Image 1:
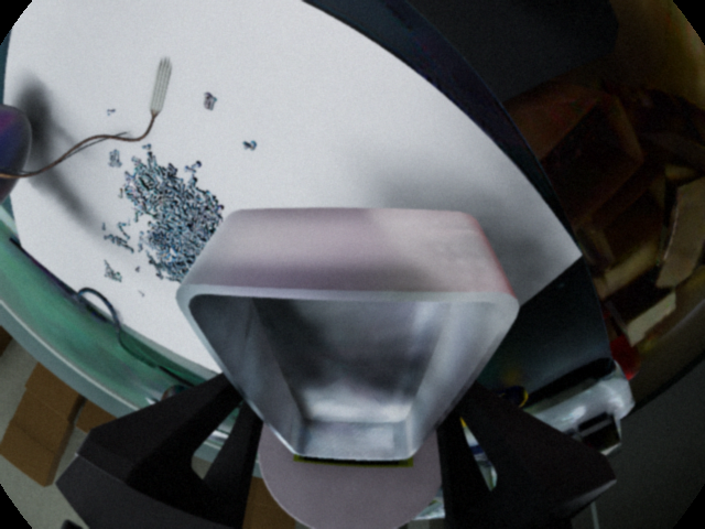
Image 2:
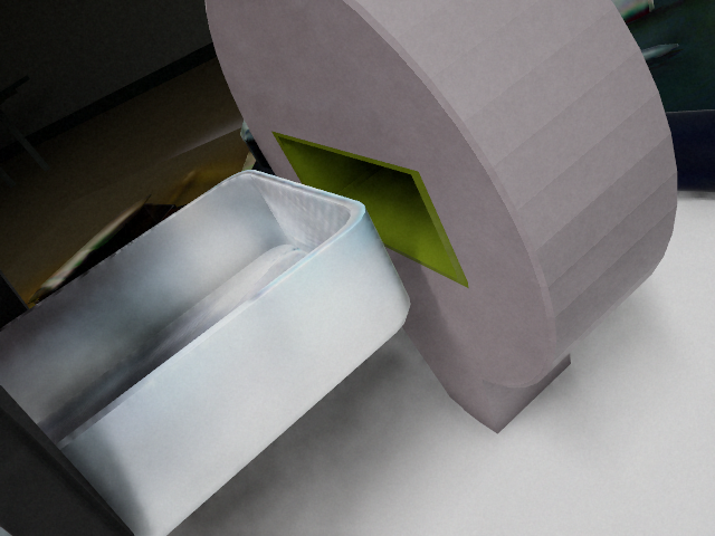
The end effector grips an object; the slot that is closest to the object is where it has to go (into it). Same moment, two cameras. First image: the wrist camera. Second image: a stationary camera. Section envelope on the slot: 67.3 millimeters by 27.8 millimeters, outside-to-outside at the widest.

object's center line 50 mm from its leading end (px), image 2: (148, 360)
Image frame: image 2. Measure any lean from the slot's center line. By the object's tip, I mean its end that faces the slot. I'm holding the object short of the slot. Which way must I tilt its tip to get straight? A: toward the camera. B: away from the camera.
A
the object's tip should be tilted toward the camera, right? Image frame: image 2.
yes
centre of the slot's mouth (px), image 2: (355, 198)
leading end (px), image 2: (322, 227)
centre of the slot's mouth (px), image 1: (354, 444)
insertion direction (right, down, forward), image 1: [-0.05, 0.78, 0.62]
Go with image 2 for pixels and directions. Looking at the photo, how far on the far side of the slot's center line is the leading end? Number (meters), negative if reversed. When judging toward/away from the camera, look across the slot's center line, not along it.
-0.0018
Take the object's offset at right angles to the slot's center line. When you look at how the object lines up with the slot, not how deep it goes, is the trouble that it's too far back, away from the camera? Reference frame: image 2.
No
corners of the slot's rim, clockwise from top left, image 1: (304, 420), (406, 425), (408, 465), (298, 459)
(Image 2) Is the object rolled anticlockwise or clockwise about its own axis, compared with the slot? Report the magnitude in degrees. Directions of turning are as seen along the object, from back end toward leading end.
0°
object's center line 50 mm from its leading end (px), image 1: (351, 411)
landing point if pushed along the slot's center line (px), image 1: (351, 444)
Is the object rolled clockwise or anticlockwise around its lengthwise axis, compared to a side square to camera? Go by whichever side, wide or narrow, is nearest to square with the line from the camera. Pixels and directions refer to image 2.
clockwise
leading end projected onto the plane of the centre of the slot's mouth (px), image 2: (359, 199)
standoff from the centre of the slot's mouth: 0.0119 m
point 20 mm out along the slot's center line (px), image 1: (356, 435)
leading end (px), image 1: (352, 439)
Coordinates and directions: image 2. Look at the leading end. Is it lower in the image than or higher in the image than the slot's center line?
lower
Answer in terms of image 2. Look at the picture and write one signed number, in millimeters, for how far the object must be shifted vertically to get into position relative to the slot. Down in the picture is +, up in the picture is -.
-0.9 mm
